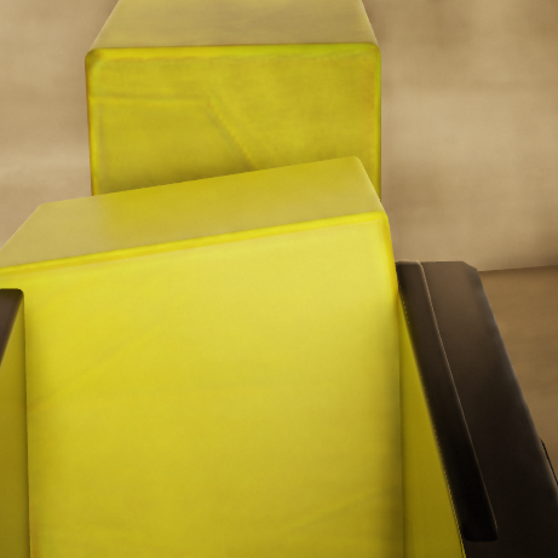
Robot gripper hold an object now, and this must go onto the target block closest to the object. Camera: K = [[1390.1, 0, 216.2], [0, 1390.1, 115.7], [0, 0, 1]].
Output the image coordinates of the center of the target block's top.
(235, 189)

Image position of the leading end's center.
(222, 334)

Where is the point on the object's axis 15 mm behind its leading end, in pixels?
(217, 385)

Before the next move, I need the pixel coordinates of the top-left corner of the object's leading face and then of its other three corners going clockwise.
(36, 203), (359, 153), (405, 464), (90, 508)

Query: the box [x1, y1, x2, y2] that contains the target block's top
[81, 43, 382, 326]

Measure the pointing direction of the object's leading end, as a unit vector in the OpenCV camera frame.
[0.03, -0.12, 0.99]

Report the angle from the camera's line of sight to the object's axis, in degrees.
16

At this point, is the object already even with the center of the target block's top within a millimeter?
no

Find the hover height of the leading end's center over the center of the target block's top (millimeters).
15.0

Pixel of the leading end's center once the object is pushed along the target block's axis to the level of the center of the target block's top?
(226, 273)

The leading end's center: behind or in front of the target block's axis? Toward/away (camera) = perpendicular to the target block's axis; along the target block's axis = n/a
behind

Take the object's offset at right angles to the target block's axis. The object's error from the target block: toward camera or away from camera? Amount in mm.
Away from camera, 9.0 mm.

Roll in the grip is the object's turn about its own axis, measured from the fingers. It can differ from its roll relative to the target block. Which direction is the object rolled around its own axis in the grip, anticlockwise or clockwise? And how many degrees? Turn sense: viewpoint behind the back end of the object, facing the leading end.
9° anticlockwise

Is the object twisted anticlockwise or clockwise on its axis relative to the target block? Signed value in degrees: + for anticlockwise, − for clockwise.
+8

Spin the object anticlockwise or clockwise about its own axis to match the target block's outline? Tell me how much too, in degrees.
8° clockwise

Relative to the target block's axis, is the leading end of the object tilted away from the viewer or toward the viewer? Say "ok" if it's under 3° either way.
away
